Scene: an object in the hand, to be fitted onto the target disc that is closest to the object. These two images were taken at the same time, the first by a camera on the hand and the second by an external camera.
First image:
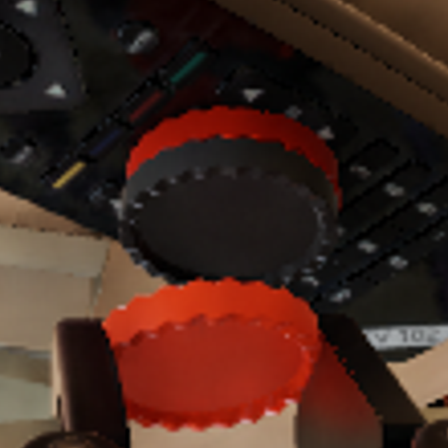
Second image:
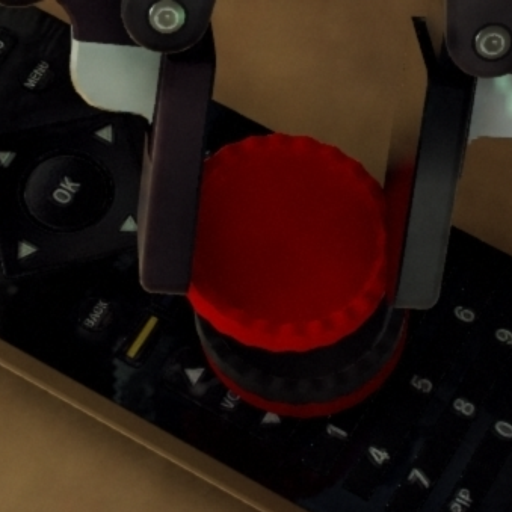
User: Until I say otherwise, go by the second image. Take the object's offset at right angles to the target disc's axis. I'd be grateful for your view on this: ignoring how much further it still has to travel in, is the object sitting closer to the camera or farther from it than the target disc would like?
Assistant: closer
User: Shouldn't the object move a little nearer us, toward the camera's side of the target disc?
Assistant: No
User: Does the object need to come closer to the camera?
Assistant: No.
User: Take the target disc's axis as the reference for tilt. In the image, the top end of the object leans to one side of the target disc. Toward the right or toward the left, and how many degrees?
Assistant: Toward the right, 7°
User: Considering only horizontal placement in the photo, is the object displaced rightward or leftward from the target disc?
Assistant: It's displaced leftward.
